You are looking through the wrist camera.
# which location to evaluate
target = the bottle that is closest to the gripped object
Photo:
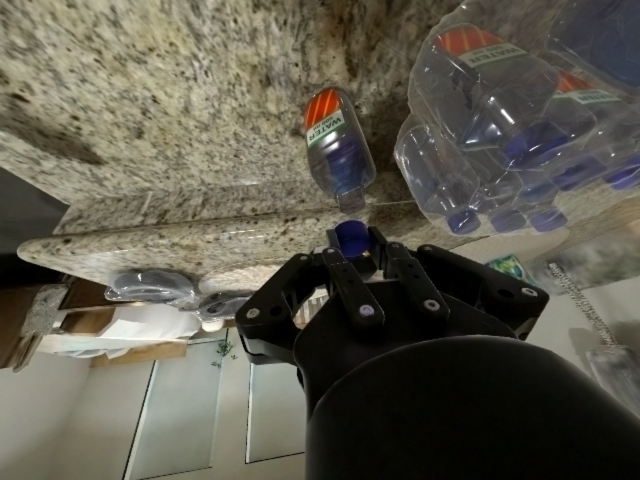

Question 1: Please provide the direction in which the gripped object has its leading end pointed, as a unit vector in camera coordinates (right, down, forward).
[-0.07, -0.77, 0.63]

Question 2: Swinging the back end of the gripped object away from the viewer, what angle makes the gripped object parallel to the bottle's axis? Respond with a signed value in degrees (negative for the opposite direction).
+9.8

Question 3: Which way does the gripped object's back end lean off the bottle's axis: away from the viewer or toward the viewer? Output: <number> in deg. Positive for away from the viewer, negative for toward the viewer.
-9.8

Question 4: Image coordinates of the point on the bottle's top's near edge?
(350, 197)

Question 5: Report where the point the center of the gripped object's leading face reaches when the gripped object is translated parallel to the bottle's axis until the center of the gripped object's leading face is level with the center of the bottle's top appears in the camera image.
(344, 208)

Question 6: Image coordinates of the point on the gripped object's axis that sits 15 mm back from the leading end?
(352, 245)

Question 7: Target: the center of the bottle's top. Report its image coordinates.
(352, 206)

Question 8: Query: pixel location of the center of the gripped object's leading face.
(349, 232)

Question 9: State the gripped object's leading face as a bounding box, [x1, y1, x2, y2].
[332, 219, 366, 242]
